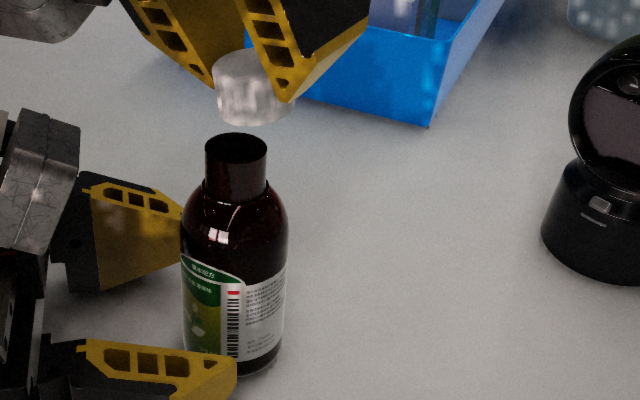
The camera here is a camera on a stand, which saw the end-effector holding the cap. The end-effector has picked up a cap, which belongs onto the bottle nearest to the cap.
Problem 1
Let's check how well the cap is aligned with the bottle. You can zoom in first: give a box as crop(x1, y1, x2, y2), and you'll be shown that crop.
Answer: crop(140, 20, 340, 220)
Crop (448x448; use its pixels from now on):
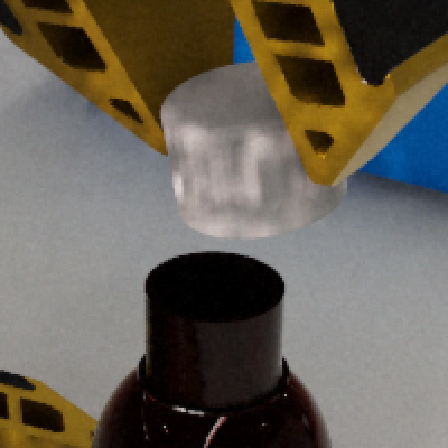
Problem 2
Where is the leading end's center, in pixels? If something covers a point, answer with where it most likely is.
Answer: (263, 197)
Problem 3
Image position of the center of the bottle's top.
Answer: (215, 285)
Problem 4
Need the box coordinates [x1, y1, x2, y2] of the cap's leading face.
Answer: [179, 159, 346, 239]
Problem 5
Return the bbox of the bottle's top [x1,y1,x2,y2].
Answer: [144, 251, 284, 322]
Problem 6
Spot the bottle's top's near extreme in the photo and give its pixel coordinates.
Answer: (213, 323)
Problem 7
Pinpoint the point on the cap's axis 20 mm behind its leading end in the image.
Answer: (244, 92)
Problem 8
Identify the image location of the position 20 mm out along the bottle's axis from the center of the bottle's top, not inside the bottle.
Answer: (216, 188)
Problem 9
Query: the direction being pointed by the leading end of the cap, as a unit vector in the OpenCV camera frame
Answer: [0.11, 0.82, 0.56]
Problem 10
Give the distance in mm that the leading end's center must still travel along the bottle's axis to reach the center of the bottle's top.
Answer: 20 mm
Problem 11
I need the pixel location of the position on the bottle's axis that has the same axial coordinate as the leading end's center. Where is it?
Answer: (216, 188)
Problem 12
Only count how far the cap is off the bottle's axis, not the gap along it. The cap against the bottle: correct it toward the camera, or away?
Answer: away
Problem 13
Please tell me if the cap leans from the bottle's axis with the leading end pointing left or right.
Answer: Right
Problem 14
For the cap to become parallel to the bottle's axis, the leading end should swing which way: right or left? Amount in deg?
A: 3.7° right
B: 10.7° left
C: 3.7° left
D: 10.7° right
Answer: B
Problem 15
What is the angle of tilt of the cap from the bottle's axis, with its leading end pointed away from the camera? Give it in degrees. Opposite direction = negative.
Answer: -0.8
